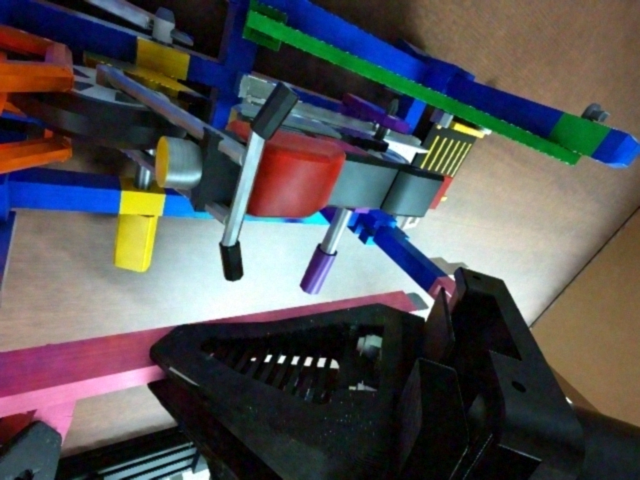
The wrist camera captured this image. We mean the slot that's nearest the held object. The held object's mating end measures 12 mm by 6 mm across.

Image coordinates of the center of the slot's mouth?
(447, 299)
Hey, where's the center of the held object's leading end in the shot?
(422, 302)
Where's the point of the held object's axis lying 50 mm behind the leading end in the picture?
(352, 316)
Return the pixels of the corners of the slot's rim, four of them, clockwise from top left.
(439, 285), (461, 305), (455, 314), (433, 293)
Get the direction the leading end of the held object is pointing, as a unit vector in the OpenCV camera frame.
[0.83, -0.02, 0.56]
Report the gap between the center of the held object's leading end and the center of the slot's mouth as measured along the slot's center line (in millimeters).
8 mm
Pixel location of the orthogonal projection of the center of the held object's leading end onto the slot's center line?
(438, 300)
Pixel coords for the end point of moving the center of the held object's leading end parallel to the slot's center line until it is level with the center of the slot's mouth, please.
(431, 301)
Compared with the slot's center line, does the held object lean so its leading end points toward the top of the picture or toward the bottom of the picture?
Up
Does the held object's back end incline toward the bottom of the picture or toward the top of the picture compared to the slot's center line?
Down
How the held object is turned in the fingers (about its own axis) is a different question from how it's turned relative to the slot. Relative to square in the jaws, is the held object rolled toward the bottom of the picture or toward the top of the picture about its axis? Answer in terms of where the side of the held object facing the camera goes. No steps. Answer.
Down
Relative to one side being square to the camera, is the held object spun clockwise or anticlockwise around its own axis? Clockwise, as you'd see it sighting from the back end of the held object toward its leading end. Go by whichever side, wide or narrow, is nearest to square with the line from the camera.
Anticlockwise
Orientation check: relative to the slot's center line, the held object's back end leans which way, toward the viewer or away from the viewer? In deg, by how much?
Away, 3 degrees
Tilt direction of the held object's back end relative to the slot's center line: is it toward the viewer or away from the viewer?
Away
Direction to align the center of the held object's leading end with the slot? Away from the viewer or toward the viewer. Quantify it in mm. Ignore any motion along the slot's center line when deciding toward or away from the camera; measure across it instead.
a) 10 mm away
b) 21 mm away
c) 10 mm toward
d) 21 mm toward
c
